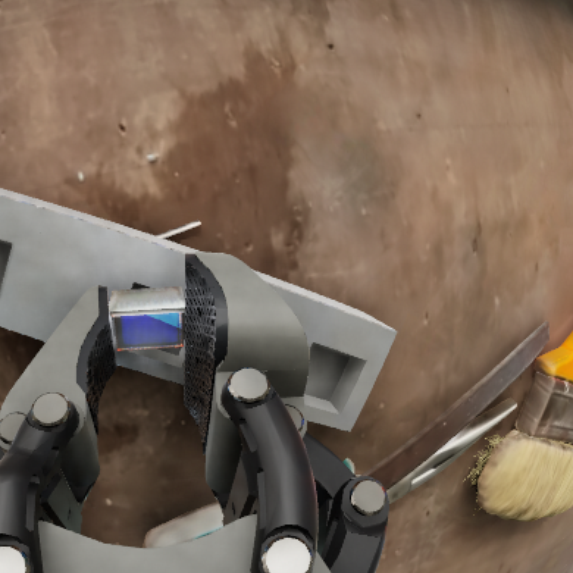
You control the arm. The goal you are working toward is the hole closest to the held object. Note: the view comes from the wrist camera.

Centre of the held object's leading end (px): x=148, y=318
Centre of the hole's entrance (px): x=158, y=326
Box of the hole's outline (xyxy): [112, 281, 204, 367]
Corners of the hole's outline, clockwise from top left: x=133, y=281, x=204, y=305, x=181, y=367, x=112, y=346
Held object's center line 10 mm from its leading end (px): x=148, y=329
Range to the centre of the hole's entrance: 14.2 cm
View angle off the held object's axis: 19°
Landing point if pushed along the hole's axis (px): x=148, y=316

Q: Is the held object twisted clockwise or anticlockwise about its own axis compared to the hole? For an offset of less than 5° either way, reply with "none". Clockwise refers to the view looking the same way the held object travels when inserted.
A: Anticlockwise

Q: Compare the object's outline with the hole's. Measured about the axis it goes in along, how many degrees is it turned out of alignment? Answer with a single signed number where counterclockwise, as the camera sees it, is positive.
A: +22 degrees

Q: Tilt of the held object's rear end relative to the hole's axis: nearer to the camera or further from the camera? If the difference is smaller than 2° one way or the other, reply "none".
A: Further

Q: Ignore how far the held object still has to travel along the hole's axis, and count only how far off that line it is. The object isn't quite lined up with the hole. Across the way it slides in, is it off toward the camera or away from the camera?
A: toward

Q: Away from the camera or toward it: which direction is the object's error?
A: Toward the camera.
